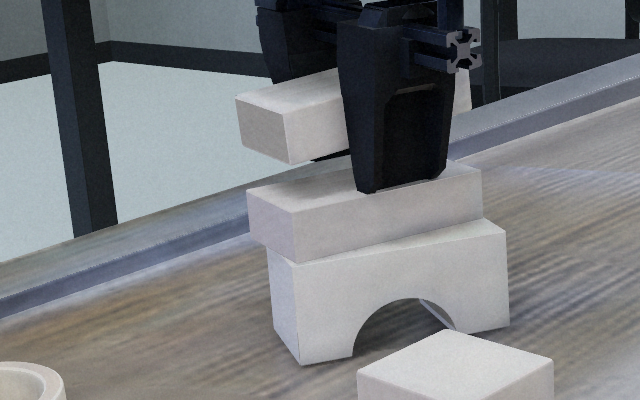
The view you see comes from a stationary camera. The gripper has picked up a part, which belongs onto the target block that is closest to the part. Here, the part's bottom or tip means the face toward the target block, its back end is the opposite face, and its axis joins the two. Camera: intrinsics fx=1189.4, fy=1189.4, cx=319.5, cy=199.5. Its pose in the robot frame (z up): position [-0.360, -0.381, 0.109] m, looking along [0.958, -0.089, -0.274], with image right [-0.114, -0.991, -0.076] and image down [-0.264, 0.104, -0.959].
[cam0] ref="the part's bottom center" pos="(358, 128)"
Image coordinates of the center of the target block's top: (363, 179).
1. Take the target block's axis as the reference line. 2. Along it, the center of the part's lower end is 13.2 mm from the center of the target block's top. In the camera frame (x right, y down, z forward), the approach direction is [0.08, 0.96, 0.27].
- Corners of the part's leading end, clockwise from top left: (241, 146), (415, 95), (473, 110), (291, 167)
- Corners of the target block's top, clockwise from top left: (243, 189), (425, 151), (483, 169), (291, 212)
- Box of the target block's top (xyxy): [243, 151, 483, 212]
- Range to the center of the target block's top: 33.6 cm
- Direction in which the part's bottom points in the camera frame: [0.13, 0.93, 0.33]
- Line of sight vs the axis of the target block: 74.9 degrees
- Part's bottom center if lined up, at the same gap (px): (360, 134)
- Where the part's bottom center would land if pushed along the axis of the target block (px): (361, 173)
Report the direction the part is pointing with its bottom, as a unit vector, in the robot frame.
[0.06, -0.06, -1.00]
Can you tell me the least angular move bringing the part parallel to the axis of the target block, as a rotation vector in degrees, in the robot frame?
[3, 3, 0]
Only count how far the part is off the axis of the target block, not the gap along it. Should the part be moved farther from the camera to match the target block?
No
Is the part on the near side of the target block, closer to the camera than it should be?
No
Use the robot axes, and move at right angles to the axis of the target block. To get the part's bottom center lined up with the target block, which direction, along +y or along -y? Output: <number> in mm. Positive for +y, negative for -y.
+0.3
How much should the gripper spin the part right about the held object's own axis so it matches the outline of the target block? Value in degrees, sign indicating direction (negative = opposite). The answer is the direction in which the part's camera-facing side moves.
-2.7
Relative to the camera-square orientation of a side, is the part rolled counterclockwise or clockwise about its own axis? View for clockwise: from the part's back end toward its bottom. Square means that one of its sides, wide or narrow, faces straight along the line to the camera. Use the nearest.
Counterclockwise
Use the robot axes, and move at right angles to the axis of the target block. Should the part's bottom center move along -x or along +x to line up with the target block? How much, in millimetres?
-x, 7.1 mm
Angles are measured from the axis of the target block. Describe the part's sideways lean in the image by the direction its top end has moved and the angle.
Left, 3.0°
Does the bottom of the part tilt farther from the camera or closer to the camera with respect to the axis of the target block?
Farther
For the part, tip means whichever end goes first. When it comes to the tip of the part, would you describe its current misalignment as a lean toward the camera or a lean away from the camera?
Away
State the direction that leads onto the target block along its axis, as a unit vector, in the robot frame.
[0.00, 0.00, -1.00]
